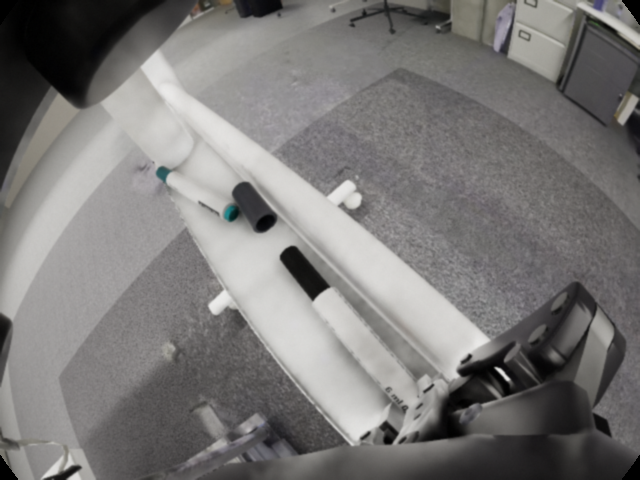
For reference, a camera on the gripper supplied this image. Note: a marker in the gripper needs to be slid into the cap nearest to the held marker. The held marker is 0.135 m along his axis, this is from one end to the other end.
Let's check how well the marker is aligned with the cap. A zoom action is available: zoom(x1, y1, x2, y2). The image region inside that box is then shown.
zoom(200, 200, 320, 320)
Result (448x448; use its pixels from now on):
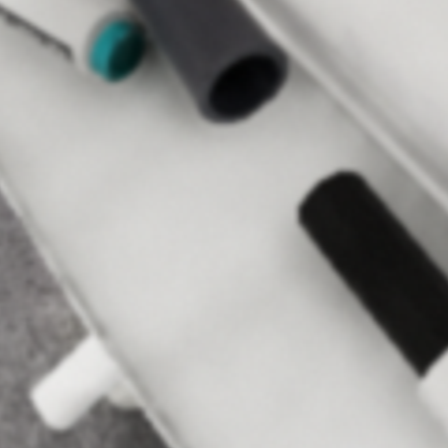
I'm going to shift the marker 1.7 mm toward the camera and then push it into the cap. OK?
Yes. It's already straight, so go ahead.
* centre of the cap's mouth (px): (243, 84)
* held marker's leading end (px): (329, 198)
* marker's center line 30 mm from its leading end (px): (430, 323)
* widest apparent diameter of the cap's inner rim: 80 px
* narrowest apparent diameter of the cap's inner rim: 48 px
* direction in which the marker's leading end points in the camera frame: [-0.60, -0.65, 0.46]
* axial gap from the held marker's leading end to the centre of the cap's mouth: 30.2 mm
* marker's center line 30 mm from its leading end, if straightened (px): (427, 326)
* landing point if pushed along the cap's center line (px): (247, 88)
